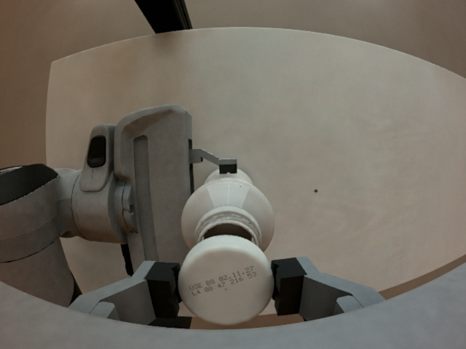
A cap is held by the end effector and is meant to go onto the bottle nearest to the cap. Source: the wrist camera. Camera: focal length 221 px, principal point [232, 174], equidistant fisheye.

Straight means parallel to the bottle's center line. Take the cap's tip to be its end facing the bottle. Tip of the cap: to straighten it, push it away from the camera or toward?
Toward
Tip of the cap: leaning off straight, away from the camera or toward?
Away
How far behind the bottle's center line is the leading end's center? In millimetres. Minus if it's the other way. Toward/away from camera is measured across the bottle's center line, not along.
2
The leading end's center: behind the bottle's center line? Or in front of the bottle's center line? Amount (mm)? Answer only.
2 mm behind
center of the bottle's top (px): [227, 250]
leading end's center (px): [226, 276]
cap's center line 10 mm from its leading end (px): [225, 286]
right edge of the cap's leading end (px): [269, 275]
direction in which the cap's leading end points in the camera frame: [-0.02, 0.00, 1.00]
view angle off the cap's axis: 26°
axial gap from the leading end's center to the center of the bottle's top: 23 mm
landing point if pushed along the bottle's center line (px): [226, 253]
